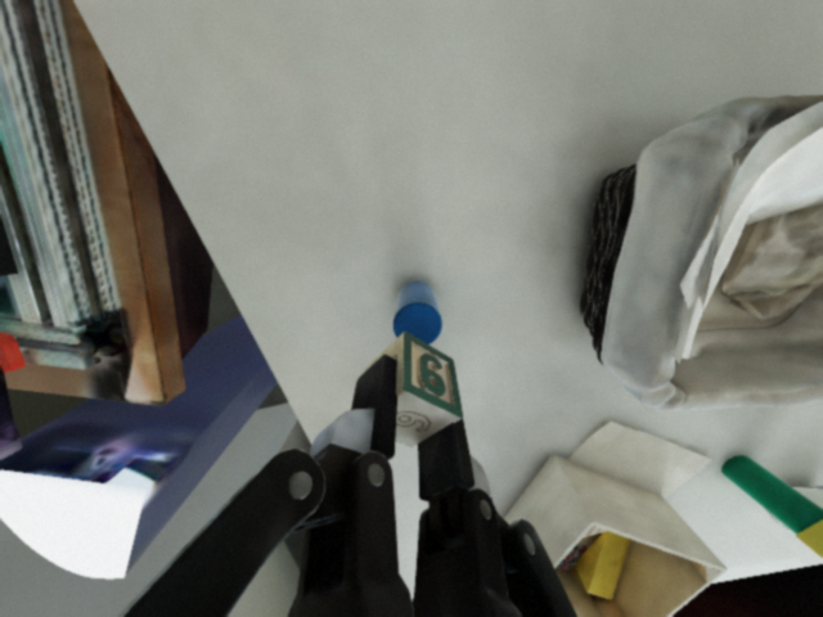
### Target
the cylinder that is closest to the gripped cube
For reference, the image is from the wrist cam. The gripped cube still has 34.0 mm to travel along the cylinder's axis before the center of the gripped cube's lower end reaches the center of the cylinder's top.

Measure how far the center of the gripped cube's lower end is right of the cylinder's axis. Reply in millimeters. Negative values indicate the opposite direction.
-5

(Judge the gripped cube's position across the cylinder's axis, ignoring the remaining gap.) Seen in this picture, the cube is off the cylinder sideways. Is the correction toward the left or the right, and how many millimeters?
Toward the right, 5 mm

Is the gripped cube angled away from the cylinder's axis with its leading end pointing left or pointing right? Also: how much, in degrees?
1° left

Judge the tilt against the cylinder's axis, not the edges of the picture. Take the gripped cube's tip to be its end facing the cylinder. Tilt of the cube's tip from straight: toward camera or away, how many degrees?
Toward, 20°

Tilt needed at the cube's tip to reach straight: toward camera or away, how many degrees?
Away, 20°

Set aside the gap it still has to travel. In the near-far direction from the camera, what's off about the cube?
It's too far from the camera.

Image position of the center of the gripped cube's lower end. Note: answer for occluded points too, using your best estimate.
(409, 362)

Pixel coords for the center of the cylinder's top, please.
(417, 326)

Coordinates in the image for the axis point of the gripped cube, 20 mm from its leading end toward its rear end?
(409, 399)

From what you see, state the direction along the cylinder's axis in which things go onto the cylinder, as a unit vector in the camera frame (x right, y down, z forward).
[0.00, -0.30, 0.95]

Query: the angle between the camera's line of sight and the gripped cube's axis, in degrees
49

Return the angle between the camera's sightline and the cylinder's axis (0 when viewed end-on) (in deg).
21

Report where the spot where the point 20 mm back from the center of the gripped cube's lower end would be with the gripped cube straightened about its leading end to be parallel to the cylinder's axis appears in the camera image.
(408, 387)

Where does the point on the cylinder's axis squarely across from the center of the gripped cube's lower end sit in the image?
(418, 352)

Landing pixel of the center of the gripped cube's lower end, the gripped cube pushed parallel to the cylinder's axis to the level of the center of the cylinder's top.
(409, 334)
